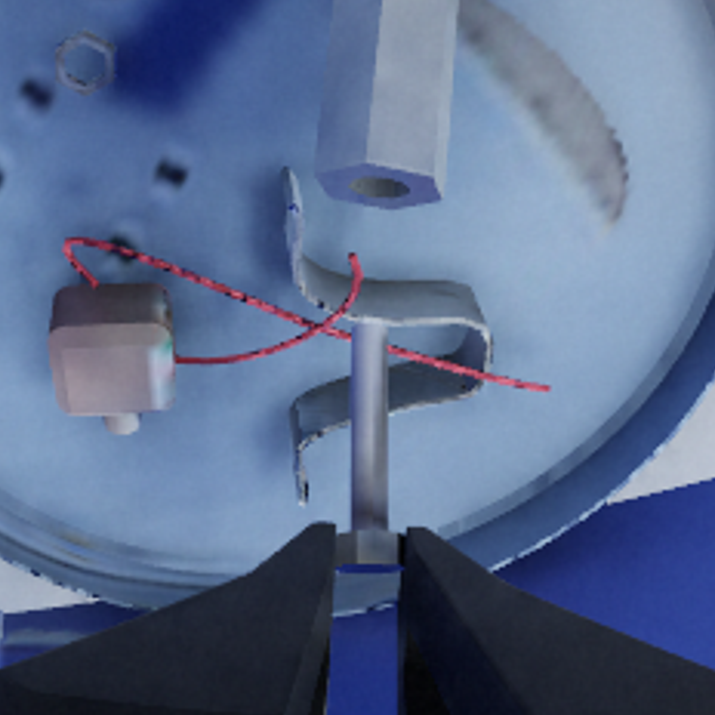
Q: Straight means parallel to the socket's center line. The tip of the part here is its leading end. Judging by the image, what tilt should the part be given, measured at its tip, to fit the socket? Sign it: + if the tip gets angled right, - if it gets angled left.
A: 5°
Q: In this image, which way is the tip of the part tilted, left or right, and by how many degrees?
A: Left, 5 degrees
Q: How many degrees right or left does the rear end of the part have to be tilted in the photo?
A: 5° left.
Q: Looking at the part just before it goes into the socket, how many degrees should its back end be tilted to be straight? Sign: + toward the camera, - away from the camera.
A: -7°
